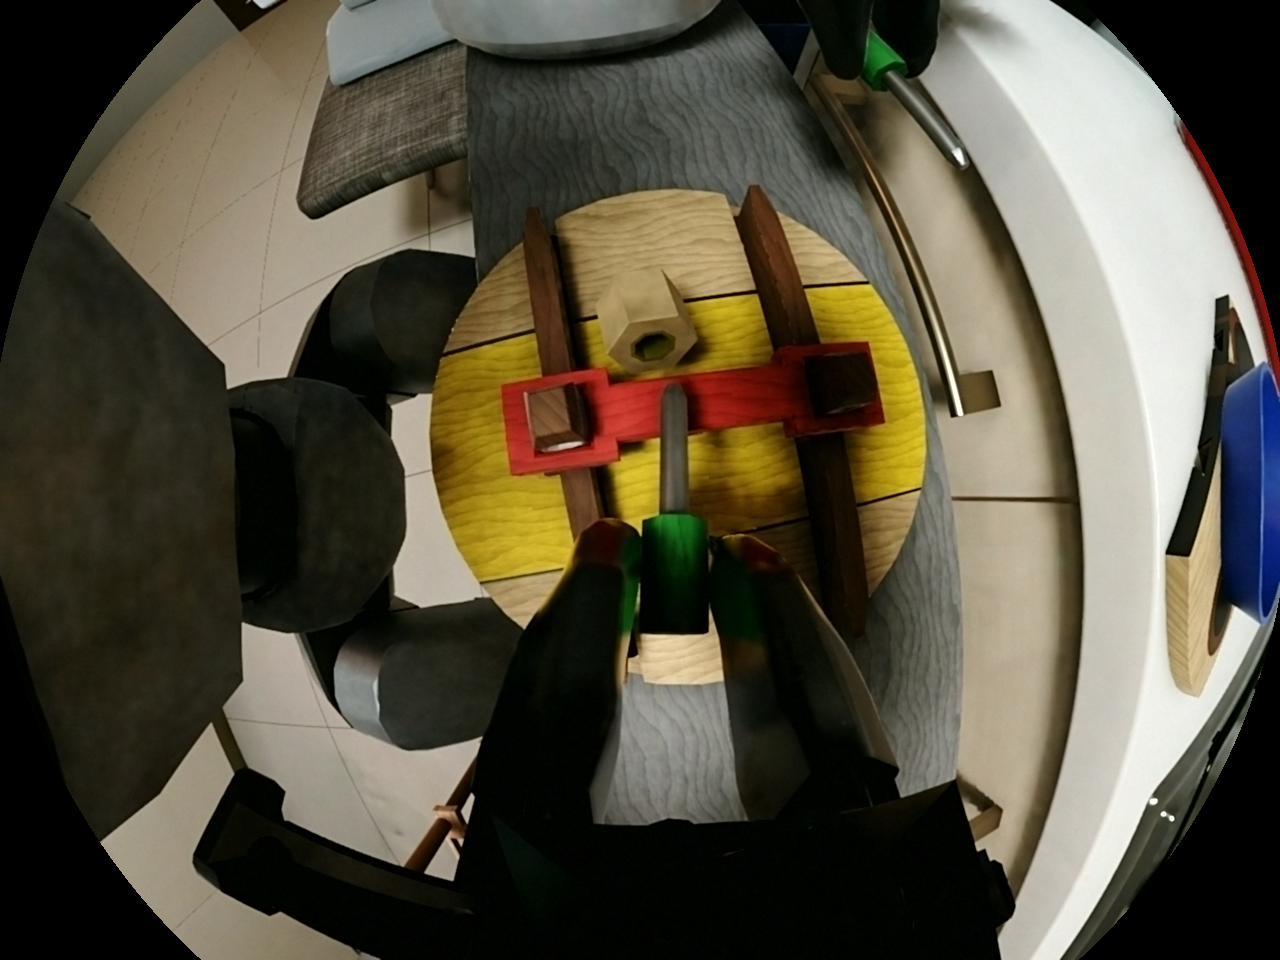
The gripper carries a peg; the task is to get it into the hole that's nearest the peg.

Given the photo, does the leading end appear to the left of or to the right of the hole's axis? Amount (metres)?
right, 0.0022 m
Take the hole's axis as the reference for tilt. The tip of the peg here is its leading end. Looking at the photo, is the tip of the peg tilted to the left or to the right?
To the right.
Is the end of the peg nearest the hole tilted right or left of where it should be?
right
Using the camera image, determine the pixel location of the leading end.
(673, 385)
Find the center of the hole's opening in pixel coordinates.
(653, 346)
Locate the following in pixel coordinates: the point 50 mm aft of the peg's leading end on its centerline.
(673, 572)
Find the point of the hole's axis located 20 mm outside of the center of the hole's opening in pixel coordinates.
(669, 402)
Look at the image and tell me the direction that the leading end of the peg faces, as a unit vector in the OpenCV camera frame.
[0.03, -0.92, 0.38]
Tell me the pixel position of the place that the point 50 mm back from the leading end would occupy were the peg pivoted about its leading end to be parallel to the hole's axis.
(724, 566)
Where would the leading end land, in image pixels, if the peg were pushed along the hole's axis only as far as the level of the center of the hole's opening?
(659, 340)
